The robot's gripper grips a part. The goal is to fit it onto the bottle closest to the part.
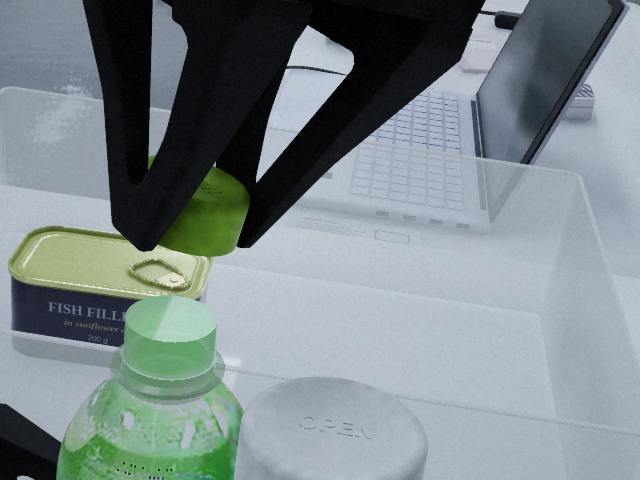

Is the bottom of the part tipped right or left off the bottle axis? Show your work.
Bottom at (179, 227)
10 mm back along its center line: (191, 192)
If it were straight, that would be at (182, 191)
The difference has a component of 8.8 px right
At about 4.02 px/mm, that's 8.8 / 4.02 = 2.2 mm
Its back end leans asin(2.2 / 10) = 13° that way, so its bottom points left
Final answer: Left
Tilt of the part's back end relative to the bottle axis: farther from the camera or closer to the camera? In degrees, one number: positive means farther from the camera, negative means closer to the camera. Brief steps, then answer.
If it were straight, the part would be seen about 64° from end-on
It's seen about 67° from end-on
Its back end leans 67 - 64 = 3° farther from the camera, so its bottom points closer to the camera
Final answer: 3
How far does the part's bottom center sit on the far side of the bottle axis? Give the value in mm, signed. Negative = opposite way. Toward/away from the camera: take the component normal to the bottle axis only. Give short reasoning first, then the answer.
Bottom at (179, 227), bottle at (171, 317)
Gap along the axis ≈ 35.8 mm
Pushed straight on, it lands at (170, 347)
Its miss has a component of 29.3 px closer to the camera
Scale that way ≈ 1.88 px/mm
Offset = 29.3 / 1.88 = 15.6 mm
Final answer: -15.6
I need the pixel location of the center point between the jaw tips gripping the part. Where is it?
(182, 238)
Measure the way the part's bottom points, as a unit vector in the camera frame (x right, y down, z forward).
[-0.33, 0.87, 0.36]
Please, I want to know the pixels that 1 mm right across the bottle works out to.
3.6
